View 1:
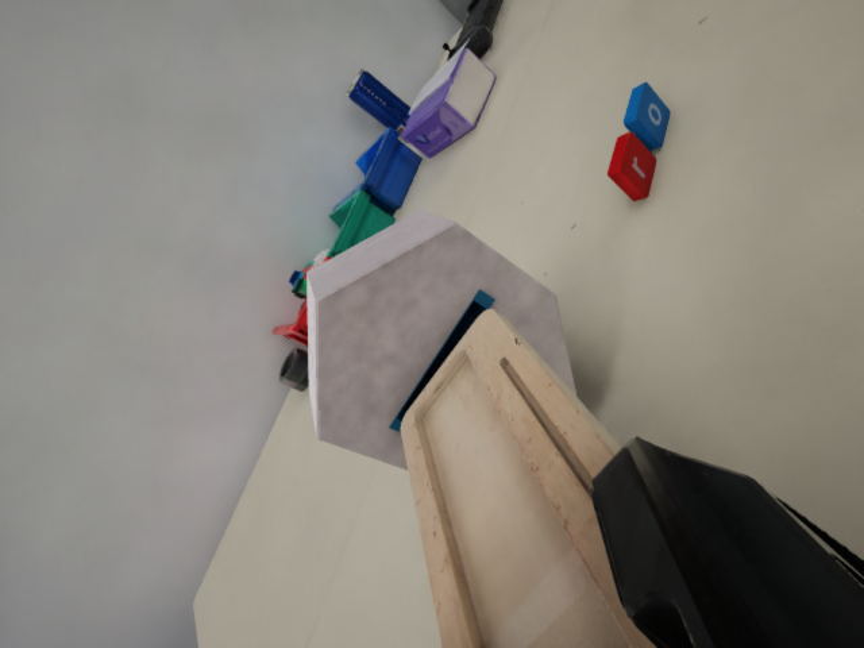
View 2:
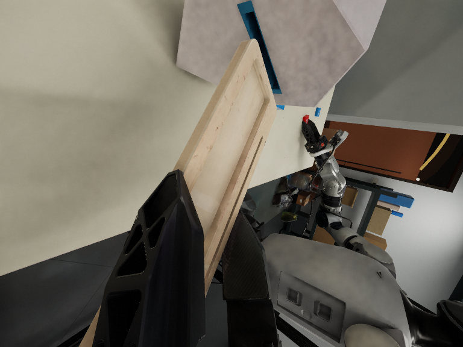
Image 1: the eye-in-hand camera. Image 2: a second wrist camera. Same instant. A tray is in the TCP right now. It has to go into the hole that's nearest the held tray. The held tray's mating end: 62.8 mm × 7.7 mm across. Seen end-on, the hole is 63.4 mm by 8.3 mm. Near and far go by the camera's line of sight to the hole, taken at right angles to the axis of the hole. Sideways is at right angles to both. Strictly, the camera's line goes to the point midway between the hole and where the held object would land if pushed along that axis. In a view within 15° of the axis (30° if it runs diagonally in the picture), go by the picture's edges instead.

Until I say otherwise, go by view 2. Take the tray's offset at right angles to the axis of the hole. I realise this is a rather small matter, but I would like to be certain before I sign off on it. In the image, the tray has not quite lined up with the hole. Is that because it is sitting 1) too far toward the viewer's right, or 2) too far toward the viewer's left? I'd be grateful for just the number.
1
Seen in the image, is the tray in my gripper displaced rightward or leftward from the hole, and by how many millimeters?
Rightward, 6 mm
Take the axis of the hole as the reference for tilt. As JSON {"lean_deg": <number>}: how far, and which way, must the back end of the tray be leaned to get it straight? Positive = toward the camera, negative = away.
{"lean_deg": -9}
